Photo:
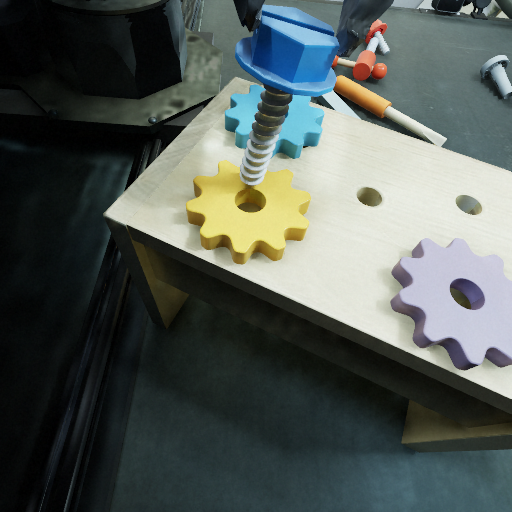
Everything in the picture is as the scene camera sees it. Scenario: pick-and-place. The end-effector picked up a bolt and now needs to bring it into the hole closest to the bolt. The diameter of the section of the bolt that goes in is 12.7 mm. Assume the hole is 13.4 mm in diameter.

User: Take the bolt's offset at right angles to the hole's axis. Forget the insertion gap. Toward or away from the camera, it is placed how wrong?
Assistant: Too far away from the camera

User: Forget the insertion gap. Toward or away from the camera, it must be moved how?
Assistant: Toward the camera

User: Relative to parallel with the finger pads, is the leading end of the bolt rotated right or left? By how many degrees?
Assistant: 0°

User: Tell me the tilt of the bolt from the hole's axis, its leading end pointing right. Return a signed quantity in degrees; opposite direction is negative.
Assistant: -10

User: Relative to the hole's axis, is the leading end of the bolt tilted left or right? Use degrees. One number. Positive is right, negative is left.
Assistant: -10

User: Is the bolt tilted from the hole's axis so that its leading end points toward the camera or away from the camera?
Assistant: Toward
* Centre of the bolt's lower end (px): [250, 178]
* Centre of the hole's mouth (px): [250, 200]
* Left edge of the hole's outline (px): [234, 198]
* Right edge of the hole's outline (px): [266, 201]
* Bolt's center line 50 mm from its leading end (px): [288, 58]
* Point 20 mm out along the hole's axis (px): [253, 164]
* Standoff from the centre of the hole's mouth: 4.1 mm
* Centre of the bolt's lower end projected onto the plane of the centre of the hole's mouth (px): [249, 184]
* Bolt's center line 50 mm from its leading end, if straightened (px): [261, 59]
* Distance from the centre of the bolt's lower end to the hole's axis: 9.0 mm
